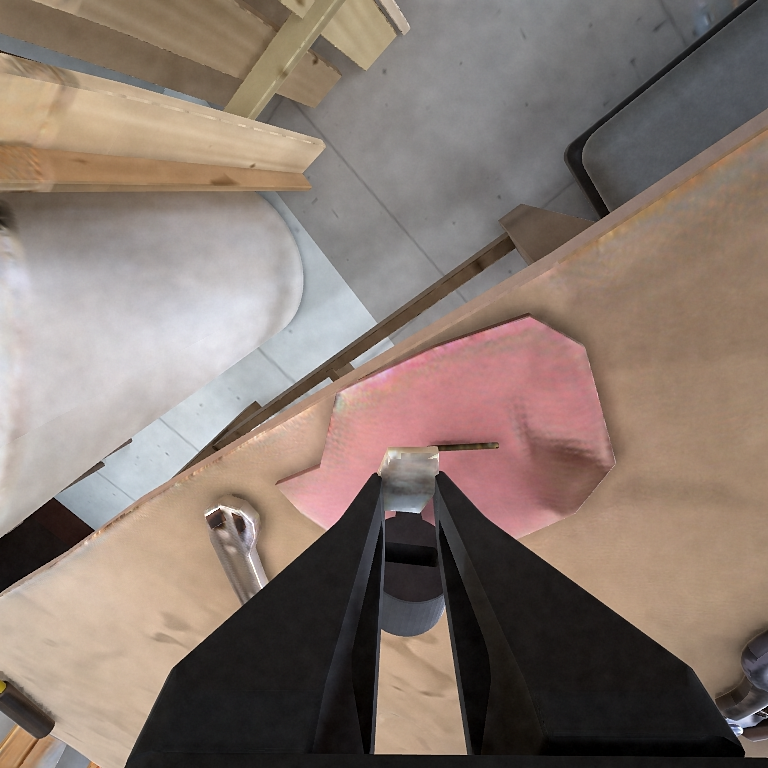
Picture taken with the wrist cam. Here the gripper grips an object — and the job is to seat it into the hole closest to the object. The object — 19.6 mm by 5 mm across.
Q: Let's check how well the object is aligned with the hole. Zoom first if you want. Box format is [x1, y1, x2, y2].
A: [230, 400, 510, 680]
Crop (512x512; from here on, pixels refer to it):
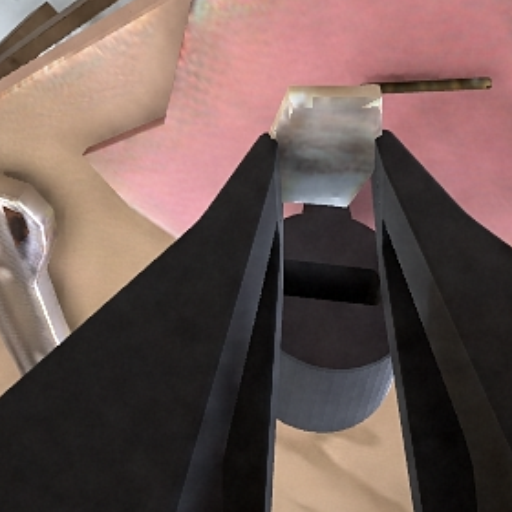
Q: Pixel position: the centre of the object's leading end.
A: [312, 196]
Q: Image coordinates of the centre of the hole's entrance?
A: [328, 281]
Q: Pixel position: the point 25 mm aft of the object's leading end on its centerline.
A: [337, 96]
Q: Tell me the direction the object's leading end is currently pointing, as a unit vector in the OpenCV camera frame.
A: [-0.13, 0.83, 0.55]
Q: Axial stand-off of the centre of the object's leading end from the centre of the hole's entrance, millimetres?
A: 33.2 mm
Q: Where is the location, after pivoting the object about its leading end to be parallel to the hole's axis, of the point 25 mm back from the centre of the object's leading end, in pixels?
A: [333, 88]
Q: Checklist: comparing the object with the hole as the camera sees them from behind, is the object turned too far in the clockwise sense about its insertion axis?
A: No
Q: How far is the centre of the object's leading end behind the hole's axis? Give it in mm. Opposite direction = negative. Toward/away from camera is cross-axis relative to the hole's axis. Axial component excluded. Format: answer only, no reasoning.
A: -8.6
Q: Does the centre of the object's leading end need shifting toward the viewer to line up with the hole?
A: no
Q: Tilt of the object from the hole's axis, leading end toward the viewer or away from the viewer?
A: away
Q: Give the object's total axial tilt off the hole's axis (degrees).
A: 4 degrees
